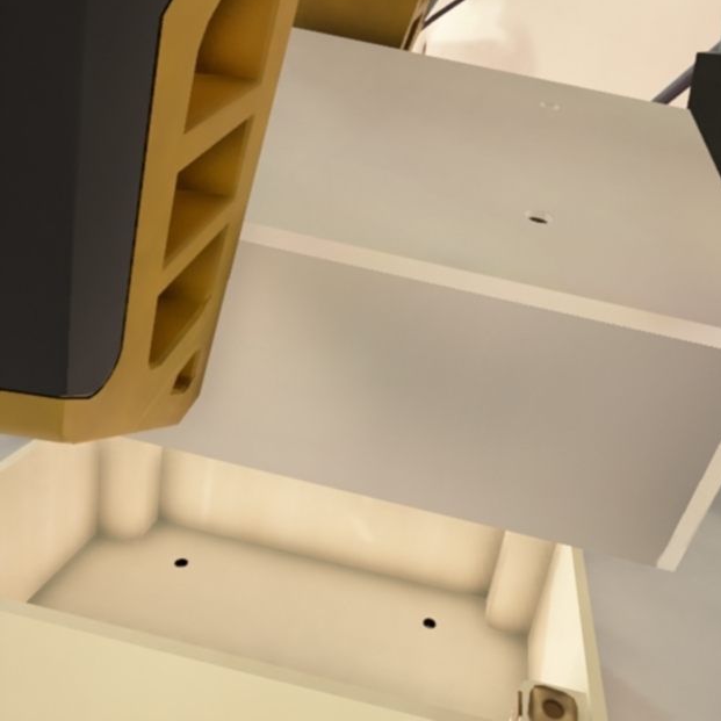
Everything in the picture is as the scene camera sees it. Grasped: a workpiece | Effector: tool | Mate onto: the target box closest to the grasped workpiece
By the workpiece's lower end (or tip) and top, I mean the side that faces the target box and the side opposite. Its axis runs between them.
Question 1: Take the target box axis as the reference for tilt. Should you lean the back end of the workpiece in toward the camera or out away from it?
away

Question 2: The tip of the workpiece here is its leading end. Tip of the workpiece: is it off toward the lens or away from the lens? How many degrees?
Away from the lens, 19°

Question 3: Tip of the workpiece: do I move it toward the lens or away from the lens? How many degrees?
Toward the lens, 19°

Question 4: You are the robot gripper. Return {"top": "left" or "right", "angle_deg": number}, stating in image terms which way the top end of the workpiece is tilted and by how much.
{"top": "left", "angle_deg": 4}

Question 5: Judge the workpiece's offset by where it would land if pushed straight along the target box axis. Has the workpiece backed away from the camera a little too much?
No

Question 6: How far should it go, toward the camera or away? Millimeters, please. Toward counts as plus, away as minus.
-0.9 mm
